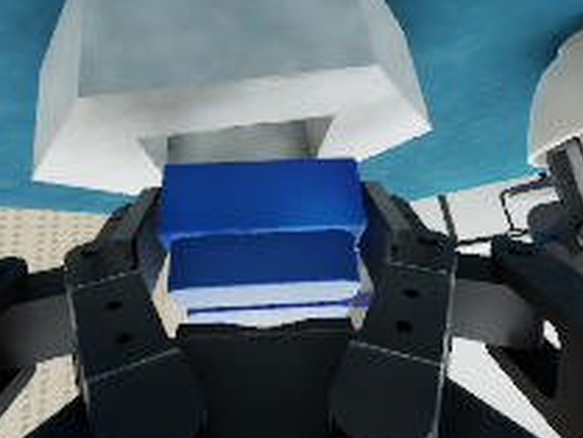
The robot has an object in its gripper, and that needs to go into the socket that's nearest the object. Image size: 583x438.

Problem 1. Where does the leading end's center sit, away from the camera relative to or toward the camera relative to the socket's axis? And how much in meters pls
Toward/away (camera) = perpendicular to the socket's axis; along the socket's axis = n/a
Hard to tell from this view: somewhere between 0.010 m toward and 0.006 m away. I'd look again from closer, or from another side.
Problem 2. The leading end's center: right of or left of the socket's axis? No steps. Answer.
Right
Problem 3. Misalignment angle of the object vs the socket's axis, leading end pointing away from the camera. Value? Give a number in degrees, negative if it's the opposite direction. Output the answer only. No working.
12
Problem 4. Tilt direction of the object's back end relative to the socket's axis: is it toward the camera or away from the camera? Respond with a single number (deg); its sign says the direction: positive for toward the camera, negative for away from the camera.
12
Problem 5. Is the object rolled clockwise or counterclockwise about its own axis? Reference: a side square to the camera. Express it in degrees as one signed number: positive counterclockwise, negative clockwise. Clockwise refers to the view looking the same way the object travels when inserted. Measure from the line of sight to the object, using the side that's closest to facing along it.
1
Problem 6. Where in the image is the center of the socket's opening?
[240, 154]
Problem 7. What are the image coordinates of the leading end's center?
[262, 197]
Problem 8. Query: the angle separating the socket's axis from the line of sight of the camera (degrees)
74°
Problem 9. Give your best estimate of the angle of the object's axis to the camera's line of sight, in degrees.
68°
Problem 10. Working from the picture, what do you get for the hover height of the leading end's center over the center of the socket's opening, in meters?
0.017 m
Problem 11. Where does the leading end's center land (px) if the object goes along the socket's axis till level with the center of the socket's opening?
[257, 152]
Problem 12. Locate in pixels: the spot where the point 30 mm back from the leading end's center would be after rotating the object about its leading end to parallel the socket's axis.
[274, 286]
